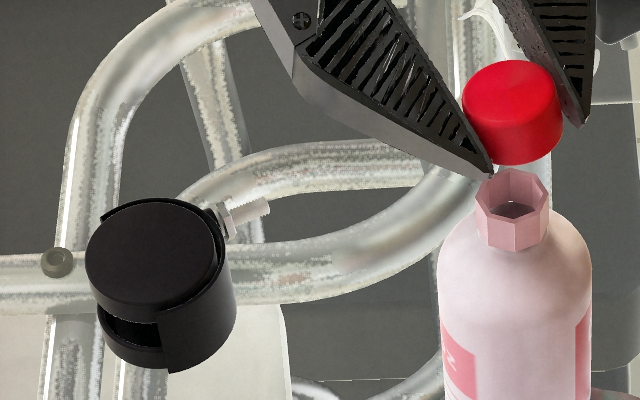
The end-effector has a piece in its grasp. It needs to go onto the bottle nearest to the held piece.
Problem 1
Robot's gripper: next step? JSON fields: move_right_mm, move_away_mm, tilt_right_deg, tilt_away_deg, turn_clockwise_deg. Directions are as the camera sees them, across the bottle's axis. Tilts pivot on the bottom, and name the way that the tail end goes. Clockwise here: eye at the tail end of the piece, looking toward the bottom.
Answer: {"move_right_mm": -1.6, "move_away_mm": 1.9, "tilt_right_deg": 7, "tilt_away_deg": -3, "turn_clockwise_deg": 0}

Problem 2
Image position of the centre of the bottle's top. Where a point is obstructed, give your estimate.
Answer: [512, 195]

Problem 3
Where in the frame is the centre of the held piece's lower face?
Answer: [516, 133]

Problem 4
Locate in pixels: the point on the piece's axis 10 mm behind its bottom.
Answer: [510, 105]

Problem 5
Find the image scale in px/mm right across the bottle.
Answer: 3.9

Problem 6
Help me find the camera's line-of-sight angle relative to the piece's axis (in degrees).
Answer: 45

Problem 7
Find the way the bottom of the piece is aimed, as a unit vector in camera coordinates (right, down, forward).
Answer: [0.20, 0.67, 0.72]

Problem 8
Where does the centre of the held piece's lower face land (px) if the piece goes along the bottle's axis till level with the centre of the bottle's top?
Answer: [518, 200]
